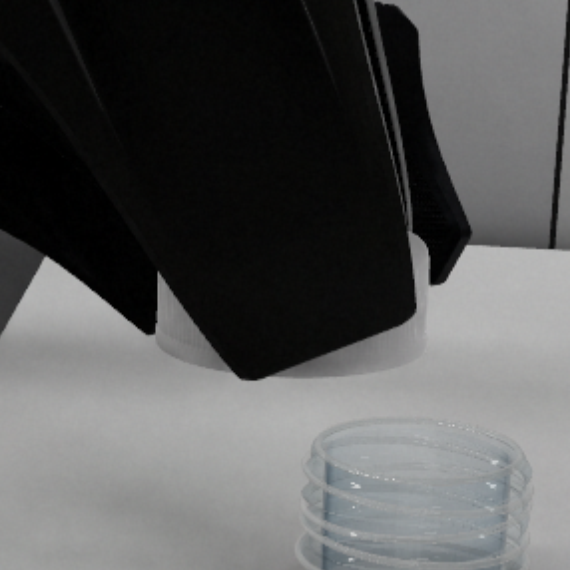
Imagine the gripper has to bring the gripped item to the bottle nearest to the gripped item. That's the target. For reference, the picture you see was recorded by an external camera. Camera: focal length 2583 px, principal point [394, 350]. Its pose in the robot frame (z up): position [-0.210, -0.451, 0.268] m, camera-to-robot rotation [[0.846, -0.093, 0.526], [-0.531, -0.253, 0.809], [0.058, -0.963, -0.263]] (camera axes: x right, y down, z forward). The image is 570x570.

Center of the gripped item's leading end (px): [292, 341]
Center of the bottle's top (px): [419, 446]
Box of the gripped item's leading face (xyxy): [155, 307, 427, 378]
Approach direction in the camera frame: [-0.06, 0.96, 0.26]
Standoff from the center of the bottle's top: 12 mm
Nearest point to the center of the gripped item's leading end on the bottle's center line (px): [425, 349]
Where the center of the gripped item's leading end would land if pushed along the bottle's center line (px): [287, 437]

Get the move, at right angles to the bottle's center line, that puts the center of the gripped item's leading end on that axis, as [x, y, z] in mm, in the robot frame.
[12.7, -8.6, 0.0]

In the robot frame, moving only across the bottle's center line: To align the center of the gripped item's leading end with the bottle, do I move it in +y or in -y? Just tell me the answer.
-y

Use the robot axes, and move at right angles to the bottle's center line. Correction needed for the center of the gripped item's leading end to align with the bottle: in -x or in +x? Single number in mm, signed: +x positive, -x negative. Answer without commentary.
13

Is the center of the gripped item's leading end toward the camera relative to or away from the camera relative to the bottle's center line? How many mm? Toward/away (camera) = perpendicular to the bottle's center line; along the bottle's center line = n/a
1 mm away

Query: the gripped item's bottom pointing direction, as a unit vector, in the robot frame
[0.02, -0.02, -1.00]

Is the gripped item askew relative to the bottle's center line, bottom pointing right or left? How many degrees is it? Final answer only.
1 degree right

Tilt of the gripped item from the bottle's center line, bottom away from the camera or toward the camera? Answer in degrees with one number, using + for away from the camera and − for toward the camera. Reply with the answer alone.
0

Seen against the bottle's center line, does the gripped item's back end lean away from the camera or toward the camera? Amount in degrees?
0 degrees
